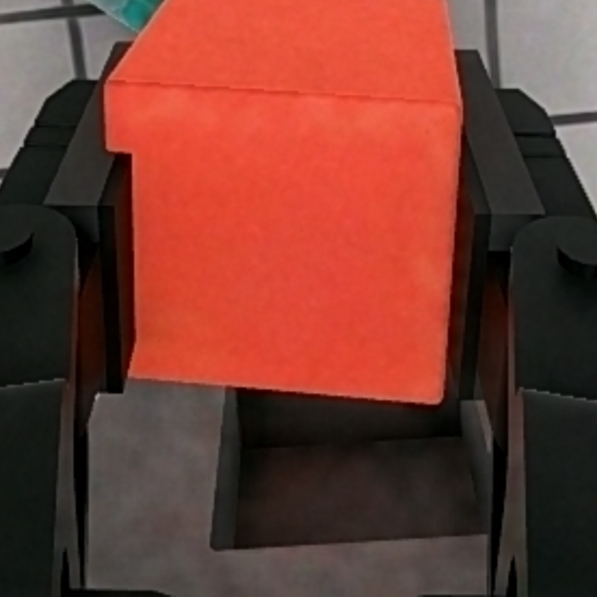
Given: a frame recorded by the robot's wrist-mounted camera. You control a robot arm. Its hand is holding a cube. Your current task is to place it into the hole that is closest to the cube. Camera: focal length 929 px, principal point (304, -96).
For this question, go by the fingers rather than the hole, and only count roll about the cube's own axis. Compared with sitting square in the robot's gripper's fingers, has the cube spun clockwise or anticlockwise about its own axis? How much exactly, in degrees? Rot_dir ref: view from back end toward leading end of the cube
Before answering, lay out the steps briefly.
Across its leading end, its midline runs from (151, 279) to (436, 302)
Square in the fingers, that would run from (148, 288) to (434, 293)
So it's rolled about 6° clockwise
Answer: 6 deg clockwise
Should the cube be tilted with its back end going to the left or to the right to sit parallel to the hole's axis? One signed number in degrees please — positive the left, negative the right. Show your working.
Leading end at (291, 291)
30 mm back along its center line: (296, 67)
If it were straight, that would be at (273, 69)
The difference has a component of 23.7 px to the right
At about 8.54 px/mm, that's 23.7 / 8.54 = 2.8 mm
Its back end leans asin(2.8 / 30) = 5° that way, so its leading end points to the left
Answer: 5
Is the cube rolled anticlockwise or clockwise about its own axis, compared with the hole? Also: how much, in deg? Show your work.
Across its leading end, its midline runs from (151, 279) to (436, 302)
Matched to the hole, that would run from (148, 288) to (434, 293)
So it's rolled about 6° clockwise
Answer: 6 deg clockwise
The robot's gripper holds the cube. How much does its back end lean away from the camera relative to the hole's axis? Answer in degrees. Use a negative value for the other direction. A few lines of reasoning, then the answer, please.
Leading end at (291, 291)
30 mm back along its center line: (296, 67)
If it were straight, that would be at (273, 69)
The difference has a component of 1.6 px further from the camera
At about 3.58 px/mm, that's 1.6 / 3.58 = 0.4 mm
Its back end leans asin(0.4 / 30) = 1° that way, so its leading end points nearer to the camera
Answer: 1
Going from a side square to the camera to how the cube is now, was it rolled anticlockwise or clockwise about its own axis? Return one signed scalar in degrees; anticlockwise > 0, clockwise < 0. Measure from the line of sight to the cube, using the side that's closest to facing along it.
-5
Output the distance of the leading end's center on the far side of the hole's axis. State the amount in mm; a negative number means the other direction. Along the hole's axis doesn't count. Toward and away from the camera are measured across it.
-10.3
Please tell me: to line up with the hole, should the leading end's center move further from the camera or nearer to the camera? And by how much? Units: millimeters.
10.3 mm further
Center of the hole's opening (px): (350, 426)
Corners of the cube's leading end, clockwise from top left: (181, 205), (430, 223), (443, 409), (110, 379)
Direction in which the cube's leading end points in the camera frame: [-0.02, 0.97, 0.23]
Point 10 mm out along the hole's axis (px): (346, 368)
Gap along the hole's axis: 31.1 mm
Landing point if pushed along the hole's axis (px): (308, 491)
